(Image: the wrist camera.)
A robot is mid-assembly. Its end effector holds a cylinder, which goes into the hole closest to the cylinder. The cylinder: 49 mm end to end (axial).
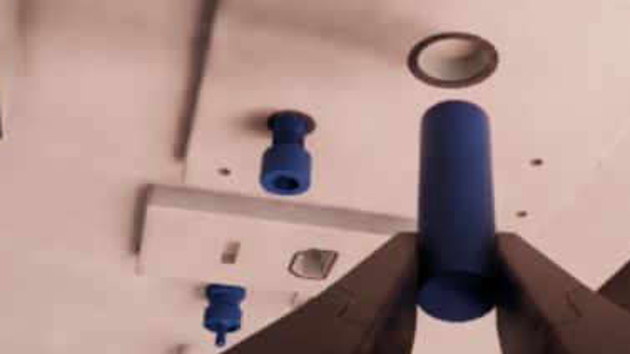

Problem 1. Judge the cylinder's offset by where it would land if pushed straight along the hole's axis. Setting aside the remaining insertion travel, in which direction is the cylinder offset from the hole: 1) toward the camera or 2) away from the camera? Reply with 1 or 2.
1
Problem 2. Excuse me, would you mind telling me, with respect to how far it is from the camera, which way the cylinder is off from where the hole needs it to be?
Too near the camera
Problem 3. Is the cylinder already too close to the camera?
Yes
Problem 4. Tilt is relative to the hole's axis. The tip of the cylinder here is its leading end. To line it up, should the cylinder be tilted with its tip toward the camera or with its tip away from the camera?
Tilt it 13° with its tip toward the camera.
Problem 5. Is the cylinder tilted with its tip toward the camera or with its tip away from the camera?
It's tilted 13° with its tip away from the camera.
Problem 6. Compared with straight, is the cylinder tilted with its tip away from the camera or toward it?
It's tilted with its tip away from the camera.
